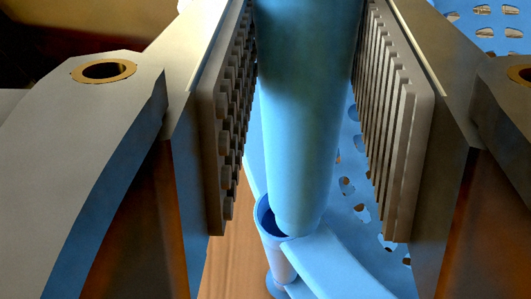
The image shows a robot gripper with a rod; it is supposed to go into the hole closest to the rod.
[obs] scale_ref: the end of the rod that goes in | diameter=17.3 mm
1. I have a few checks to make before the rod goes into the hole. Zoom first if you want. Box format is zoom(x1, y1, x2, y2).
zoom(210, 129, 380, 299)
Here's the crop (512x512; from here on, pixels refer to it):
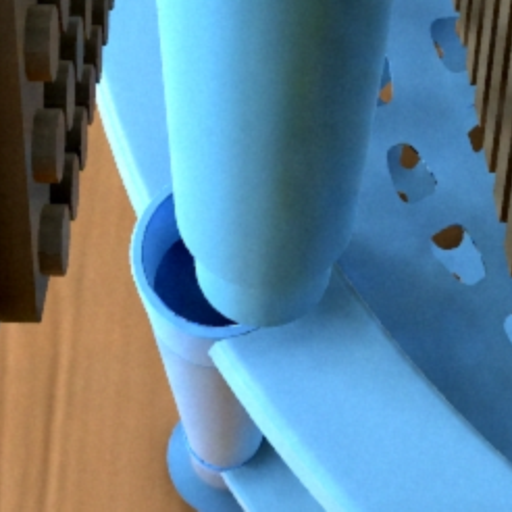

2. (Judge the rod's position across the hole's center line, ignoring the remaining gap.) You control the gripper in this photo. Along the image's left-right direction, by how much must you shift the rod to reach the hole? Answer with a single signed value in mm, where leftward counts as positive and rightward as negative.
+5.8 mm

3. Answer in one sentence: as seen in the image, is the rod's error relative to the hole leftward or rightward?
Its error is rightward.

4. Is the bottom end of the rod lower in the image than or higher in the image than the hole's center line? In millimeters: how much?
Lower, 2.6 mm

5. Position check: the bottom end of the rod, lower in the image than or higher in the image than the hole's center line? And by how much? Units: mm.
Lower, 2.6 mm

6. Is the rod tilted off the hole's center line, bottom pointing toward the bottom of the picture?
Yes
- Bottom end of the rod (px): (263, 265)
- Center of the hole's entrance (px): (217, 251)
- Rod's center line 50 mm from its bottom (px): (271, 72)
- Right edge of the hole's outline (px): (292, 251)
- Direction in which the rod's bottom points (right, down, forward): [0.04, 0.50, 0.87]
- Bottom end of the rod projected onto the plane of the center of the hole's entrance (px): (262, 271)
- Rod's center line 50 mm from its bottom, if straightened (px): (273, 160)
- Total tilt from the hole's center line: 11 degrees
